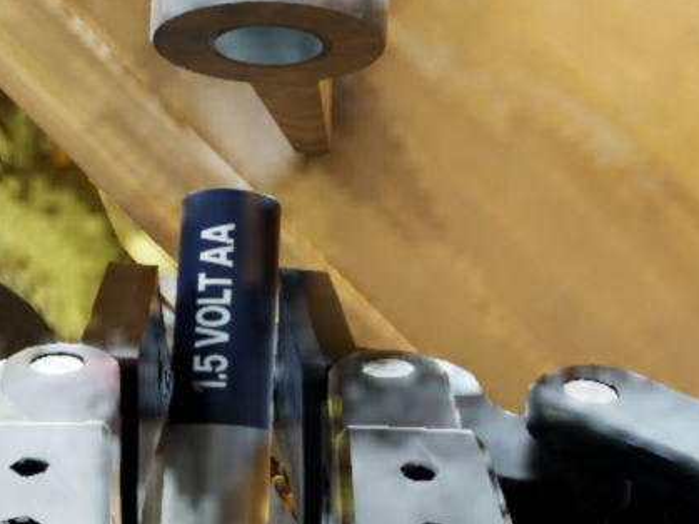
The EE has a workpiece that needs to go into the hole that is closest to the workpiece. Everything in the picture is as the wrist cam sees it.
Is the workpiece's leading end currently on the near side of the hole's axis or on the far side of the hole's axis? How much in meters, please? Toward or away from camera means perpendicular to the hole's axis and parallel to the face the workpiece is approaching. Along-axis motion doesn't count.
far side, 0.0028 m
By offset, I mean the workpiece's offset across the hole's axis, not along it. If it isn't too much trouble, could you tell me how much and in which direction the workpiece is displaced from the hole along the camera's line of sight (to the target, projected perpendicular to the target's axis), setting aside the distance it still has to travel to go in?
2.8 mm away from the camera
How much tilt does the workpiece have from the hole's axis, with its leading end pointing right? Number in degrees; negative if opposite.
+1
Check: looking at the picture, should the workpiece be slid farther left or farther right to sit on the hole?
Farther right
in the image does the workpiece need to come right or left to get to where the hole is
right
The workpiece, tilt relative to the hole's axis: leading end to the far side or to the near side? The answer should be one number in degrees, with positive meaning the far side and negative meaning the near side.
+3
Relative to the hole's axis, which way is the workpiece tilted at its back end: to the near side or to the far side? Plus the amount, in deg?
near side, 3°
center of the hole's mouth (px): (268, 46)
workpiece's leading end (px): (232, 200)
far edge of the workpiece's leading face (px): (232, 214)
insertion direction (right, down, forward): [0.03, -0.98, 0.18]
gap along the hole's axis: 0.0220 m
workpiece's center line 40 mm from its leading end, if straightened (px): (223, 488)
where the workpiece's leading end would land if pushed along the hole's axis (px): (236, 52)
